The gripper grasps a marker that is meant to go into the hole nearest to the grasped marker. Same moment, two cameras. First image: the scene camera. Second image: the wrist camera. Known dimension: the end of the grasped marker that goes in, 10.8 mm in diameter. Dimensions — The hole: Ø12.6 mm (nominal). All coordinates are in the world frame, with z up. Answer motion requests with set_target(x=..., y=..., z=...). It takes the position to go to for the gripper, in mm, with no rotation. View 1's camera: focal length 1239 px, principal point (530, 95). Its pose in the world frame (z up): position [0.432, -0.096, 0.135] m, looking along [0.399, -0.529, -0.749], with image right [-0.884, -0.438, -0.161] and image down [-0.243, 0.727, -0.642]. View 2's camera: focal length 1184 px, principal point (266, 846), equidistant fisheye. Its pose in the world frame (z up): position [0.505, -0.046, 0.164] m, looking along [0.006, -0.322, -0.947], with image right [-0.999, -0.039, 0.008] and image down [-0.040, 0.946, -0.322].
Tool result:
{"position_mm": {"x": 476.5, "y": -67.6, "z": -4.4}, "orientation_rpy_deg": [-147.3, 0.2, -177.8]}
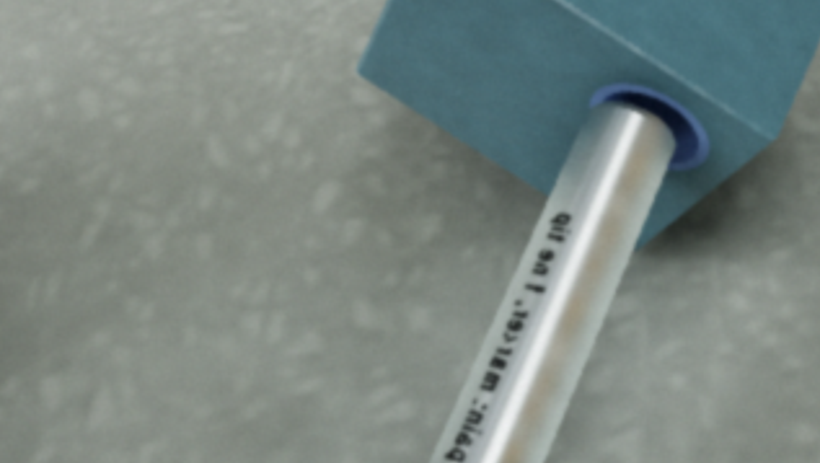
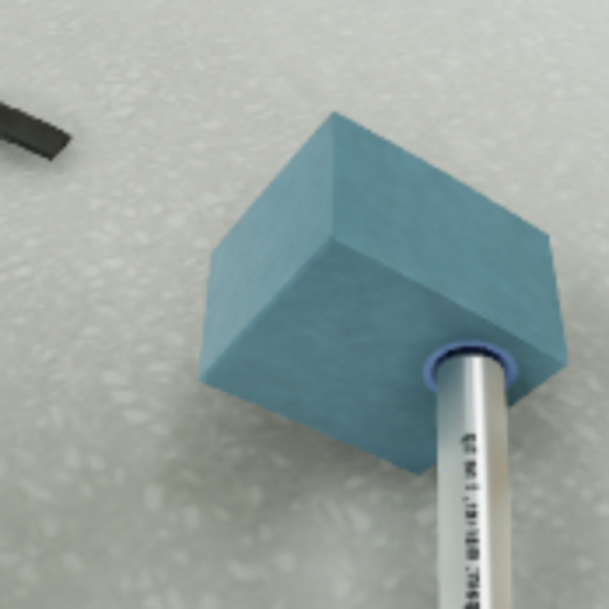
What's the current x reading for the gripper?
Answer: 476.5 mm
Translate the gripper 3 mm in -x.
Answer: set_target(x=473.5, y=-67.6, z=-4.4)
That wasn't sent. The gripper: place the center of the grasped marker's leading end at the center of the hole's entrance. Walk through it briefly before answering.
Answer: Now at {"x": 476.5, "y": -67.6, "z": -4.4}
Move by {"x": -0.6, "y": -1.9, "z": -3.1}
x: 476.5 - 0.6 = 475.9
y: -67.6 - 1.9 = -69.5
z: -4.4 - 3.1 = -7.5
=> set_target(x=475.9, y=-69.5, z=-7.5)
